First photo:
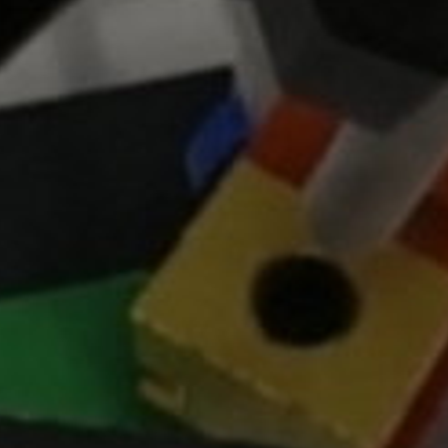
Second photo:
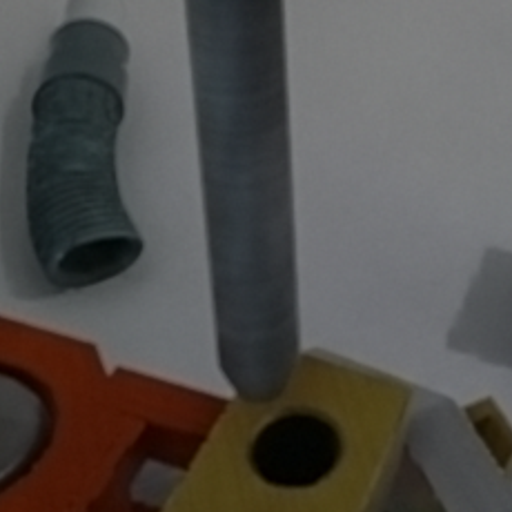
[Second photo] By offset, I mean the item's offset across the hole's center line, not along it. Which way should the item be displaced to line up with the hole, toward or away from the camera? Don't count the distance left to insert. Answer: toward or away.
toward
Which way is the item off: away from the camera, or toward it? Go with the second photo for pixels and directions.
away
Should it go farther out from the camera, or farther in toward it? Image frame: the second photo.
Farther in toward the camera, 2 mm.
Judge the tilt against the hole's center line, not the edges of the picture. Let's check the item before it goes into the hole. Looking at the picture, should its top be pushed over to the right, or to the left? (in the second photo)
Right
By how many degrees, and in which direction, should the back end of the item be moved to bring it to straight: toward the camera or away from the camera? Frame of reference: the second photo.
10°, toward the camera
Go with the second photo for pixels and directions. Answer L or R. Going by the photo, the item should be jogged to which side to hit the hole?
R
